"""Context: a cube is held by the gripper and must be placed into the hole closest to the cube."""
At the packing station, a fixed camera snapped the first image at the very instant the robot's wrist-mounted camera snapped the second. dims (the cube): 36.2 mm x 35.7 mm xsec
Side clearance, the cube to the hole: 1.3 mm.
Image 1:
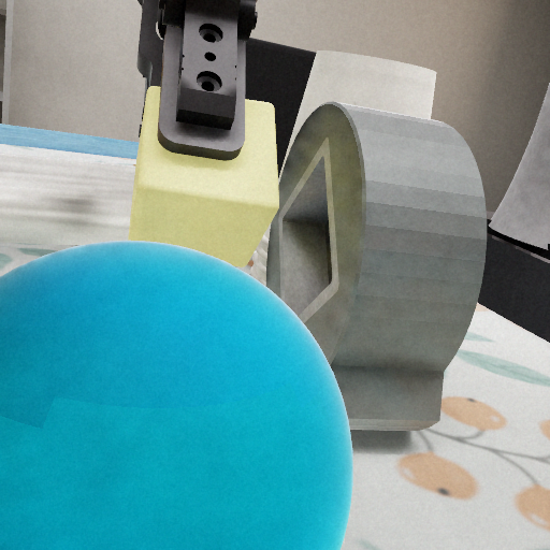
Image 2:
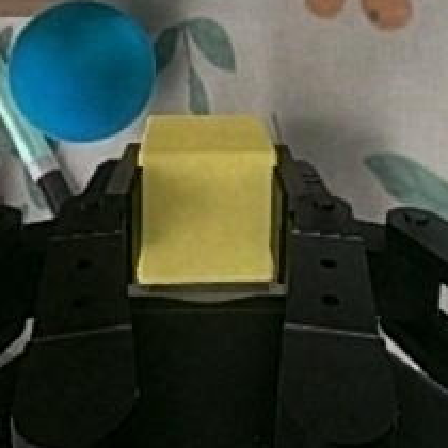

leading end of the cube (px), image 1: [260, 189]
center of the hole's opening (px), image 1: [303, 245]
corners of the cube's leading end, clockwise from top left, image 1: [275, 101], [281, 208], [246, 269], [244, 173]
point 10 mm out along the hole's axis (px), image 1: [271, 242]
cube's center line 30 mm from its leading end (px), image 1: [158, 175]
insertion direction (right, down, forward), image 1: [0.96, 0.09, 0.27]
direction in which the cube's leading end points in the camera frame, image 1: [0.96, 0.09, 0.28]
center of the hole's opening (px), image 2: [206, 257]
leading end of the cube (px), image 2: [204, 248]
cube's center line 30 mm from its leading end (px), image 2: [206, 151]
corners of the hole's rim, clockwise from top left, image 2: [154, 228], [259, 229], [270, 293], [139, 293]
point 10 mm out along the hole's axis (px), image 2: [206, 229]
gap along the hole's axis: 13 mm
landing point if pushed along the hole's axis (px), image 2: [204, 288]
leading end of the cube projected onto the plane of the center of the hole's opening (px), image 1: [301, 194]

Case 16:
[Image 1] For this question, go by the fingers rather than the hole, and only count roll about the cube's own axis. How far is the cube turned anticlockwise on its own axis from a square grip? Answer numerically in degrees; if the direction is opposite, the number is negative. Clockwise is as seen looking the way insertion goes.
2

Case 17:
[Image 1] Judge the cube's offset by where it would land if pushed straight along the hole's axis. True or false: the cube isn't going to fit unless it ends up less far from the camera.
True

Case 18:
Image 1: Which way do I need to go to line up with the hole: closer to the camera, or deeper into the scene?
Closer to the camera.

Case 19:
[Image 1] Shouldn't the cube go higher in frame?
No

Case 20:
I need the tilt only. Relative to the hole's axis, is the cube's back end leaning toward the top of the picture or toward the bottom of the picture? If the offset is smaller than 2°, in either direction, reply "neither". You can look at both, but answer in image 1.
neither

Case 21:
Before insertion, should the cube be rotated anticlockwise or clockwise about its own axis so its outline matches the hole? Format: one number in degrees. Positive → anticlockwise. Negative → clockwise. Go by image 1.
-2

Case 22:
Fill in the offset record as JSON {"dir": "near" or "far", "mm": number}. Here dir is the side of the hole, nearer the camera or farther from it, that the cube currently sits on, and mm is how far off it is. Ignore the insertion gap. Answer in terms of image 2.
{"dir": "near", "mm": 17}

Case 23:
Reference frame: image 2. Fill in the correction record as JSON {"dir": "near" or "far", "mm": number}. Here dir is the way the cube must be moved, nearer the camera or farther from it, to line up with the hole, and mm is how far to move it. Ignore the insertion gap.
{"dir": "far", "mm": 17}
